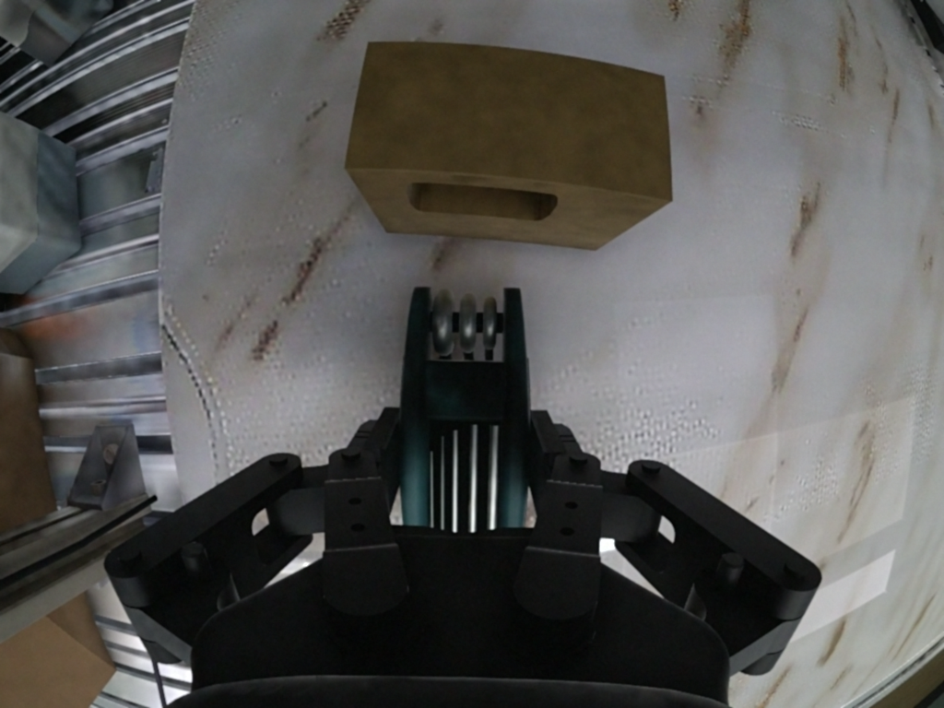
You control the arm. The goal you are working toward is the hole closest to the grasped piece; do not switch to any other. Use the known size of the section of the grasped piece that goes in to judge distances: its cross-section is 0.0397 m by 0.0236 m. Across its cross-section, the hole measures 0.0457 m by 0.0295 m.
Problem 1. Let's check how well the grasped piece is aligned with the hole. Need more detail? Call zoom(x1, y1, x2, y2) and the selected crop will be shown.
zoom(220, 130, 790, 700)
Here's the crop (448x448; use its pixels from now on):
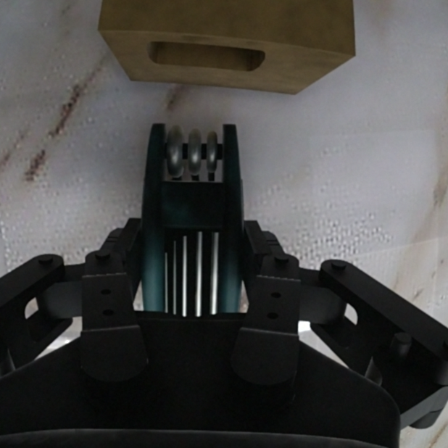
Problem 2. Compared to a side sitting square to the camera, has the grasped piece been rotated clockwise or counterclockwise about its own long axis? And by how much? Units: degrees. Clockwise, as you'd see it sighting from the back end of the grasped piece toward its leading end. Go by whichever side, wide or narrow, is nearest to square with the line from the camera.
Counterclockwise, 2 deg
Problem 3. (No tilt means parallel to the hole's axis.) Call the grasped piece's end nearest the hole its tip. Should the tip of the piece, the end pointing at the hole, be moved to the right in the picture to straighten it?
Yes
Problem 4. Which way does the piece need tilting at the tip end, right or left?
Right
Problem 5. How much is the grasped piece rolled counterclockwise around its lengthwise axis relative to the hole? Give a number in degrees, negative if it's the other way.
3
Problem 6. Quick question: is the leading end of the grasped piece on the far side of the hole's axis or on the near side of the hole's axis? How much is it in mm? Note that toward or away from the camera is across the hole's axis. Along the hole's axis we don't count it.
Far side, 9.3 mm
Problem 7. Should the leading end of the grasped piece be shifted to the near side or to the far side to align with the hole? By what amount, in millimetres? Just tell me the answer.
Near side, 9.3 mm
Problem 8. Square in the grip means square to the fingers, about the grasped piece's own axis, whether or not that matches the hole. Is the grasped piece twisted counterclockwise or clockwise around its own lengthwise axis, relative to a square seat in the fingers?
Counterclockwise
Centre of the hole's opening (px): (205, 57)
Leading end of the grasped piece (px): (194, 123)
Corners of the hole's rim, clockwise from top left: (143, 40), (270, 51), (255, 72), (151, 63)
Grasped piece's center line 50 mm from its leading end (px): (192, 244)
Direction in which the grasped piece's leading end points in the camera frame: [0.02, -1.00, -0.03]
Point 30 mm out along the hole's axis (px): (199, 131)
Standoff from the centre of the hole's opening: 25.9 mm
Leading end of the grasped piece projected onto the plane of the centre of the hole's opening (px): (198, 63)
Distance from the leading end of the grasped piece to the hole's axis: 9.6 mm
